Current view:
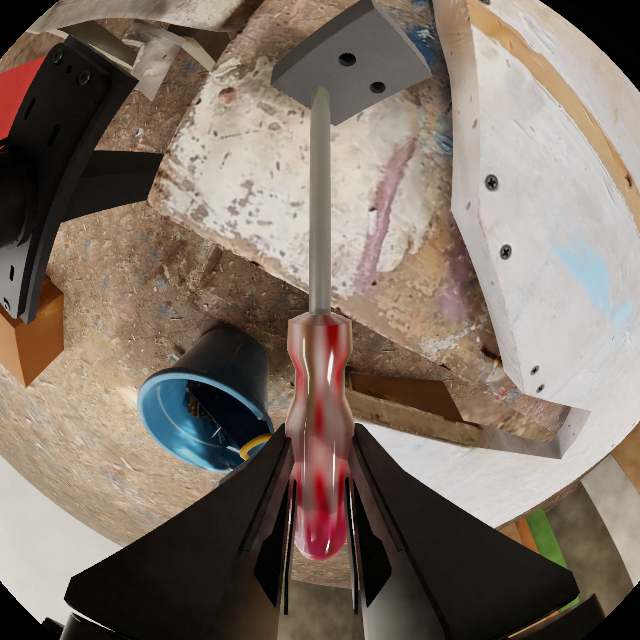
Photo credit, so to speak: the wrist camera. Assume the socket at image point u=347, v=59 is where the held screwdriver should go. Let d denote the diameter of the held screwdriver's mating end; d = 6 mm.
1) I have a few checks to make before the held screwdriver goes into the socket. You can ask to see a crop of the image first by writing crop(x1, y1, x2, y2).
crop(220, 0, 390, 170)
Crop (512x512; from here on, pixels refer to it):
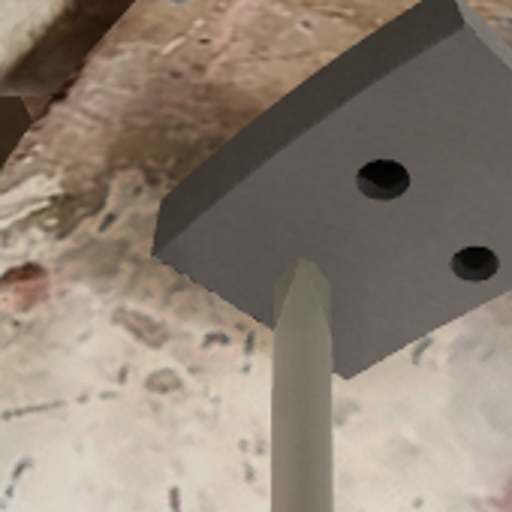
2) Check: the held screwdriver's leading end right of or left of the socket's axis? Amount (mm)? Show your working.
Leading end at (302, 262), socket at (383, 180)
Gap along the axis ≈ 20.4 mm
Pushed straight in, it lands at (301, 172)
Its miss has a component of 81.2 px left
Scale that way ≈ 8.43 px/mm
Offset = 81.2 / 8.43 = 9.6 mm
Final answer: 9.6 mm left
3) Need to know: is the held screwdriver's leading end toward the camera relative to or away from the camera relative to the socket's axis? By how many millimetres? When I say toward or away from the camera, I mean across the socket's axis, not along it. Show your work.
Leading end at (302, 262), socket at (383, 180)
Gap along the axis ≈ 20.4 mm
Pushed straight in, it lands at (301, 172)
Its miss has a component of 11.2 px toward the camera
Scale that way ≈ 6.26 px/mm
Offset = 11.2 / 6.26 = 1.8 mm
Final answer: 1.8 mm toward
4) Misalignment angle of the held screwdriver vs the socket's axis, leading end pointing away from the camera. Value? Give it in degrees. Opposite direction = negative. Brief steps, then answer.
Leading end at (302, 262)
20 mm back along its center line: (301, 413)
If it were straight, that would be at (304, 383)
The difference has a component of 34.2 px away from the camera
At about 6.89 px/mm, that's 34.2 / 6.89 = 5.0 mm
Its tail end leans asin(5.0 / 20) = 14° that way, so its leading end points toward the camera
Final answer: -14
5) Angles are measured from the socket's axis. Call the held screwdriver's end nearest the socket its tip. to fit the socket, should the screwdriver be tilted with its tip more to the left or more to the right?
left
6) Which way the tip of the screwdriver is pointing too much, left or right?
It points too much to the right.
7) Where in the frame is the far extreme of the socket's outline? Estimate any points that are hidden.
(383, 200)
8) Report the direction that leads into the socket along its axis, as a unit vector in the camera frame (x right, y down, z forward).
[-0.01, -0.99, 0.11]
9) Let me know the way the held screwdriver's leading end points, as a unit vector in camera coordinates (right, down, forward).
[0.00, -0.99, -0.14]
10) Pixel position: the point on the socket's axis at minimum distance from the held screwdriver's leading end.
(394, 270)
